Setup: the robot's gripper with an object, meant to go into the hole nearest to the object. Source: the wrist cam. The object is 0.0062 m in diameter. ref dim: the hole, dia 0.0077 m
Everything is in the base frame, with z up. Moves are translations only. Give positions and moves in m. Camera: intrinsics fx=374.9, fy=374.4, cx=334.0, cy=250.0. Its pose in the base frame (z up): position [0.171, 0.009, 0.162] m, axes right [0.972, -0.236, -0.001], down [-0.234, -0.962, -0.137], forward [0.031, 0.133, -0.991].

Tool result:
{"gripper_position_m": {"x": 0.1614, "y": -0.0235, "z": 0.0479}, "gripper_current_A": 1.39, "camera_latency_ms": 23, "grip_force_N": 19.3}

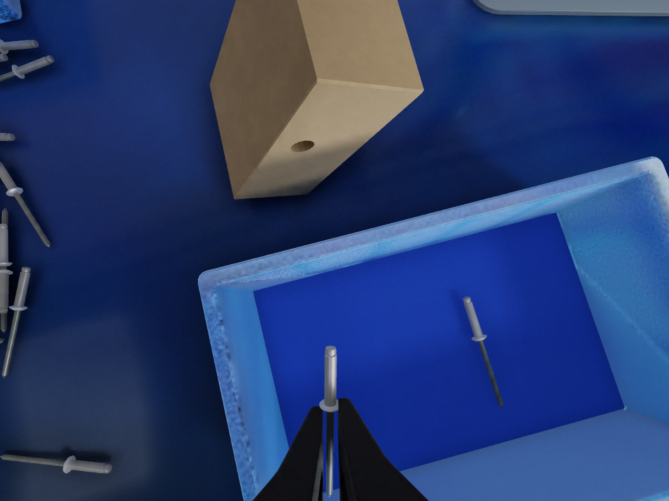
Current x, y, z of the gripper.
{"x": 0.1614, "y": -0.0235, "z": 0.0479}
